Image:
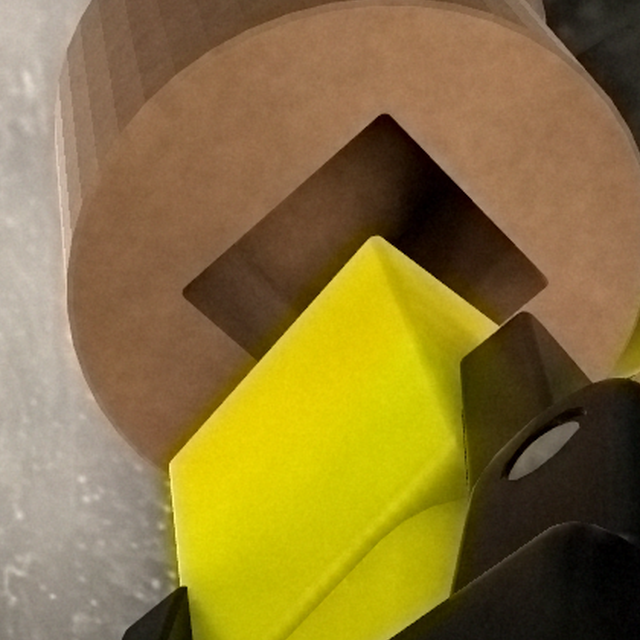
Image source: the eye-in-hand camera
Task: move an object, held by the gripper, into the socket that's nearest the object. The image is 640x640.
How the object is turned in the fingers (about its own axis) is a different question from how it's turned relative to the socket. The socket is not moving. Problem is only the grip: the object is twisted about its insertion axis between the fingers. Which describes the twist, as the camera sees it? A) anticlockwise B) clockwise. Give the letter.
A

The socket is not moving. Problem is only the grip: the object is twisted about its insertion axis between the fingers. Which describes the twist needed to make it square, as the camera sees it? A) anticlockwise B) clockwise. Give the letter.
B

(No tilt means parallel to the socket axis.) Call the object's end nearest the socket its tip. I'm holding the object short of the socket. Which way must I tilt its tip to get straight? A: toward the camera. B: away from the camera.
A

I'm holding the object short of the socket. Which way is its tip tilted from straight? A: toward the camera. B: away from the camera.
B

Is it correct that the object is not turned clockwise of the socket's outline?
Yes

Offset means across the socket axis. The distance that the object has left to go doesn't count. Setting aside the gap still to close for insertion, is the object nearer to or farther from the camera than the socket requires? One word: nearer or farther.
nearer

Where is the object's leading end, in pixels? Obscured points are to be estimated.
(387, 435)

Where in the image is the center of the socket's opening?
(369, 287)

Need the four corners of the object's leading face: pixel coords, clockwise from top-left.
(374, 230), (605, 406), (400, 616), (165, 465)

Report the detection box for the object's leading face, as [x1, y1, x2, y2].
[165, 230, 605, 616]

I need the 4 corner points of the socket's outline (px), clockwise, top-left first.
(178, 292), (385, 109), (551, 282), (354, 445)

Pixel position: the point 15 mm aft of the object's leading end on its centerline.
(416, 519)

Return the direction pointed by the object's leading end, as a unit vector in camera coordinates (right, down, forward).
[-0.13, -0.42, 0.90]

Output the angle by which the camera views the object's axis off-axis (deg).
32

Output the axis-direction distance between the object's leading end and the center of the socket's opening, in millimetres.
35.5

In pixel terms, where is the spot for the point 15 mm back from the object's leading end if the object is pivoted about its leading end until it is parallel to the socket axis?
(422, 529)

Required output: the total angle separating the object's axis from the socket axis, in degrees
5
